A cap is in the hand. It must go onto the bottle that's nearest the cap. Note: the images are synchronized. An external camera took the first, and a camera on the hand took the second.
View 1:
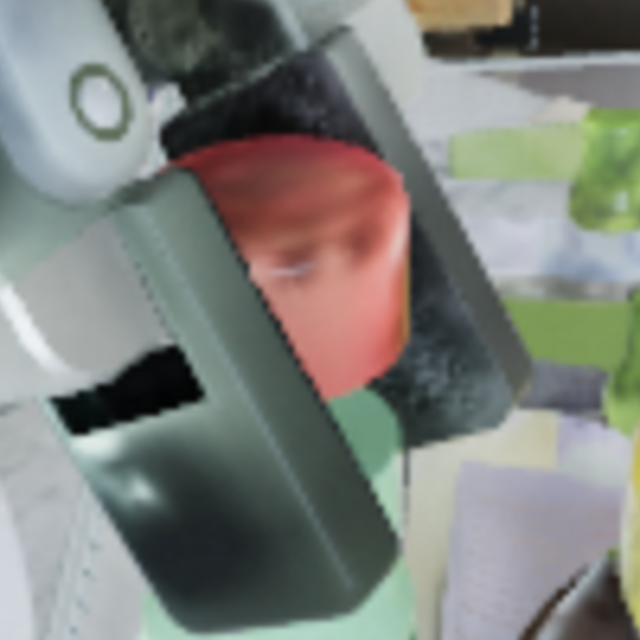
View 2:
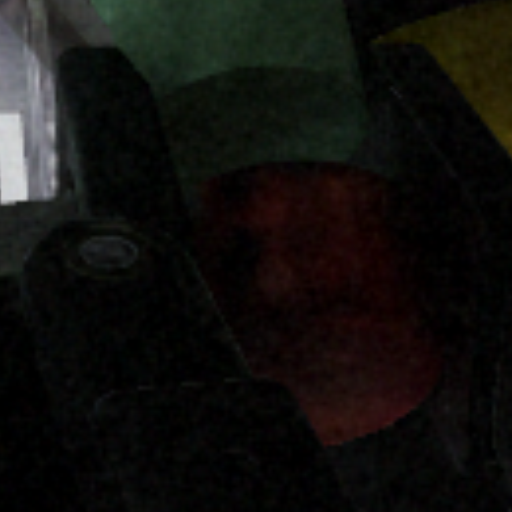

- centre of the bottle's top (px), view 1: (276, 434)
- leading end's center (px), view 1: (273, 332)
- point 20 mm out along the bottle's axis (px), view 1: (269, 233)
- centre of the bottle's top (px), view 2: (250, 137)
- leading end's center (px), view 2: (273, 239)
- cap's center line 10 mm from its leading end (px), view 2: (297, 347)
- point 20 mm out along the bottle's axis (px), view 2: (292, 346)
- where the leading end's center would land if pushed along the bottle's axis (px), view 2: (252, 136)
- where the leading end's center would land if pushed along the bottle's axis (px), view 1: (276, 433)

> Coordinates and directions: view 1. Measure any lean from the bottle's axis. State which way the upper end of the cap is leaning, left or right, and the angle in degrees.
Left, 2.1 degrees

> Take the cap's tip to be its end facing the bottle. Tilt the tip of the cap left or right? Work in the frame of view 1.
Left

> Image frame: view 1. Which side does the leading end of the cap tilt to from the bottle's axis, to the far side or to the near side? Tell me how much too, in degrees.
near side, 1.3°
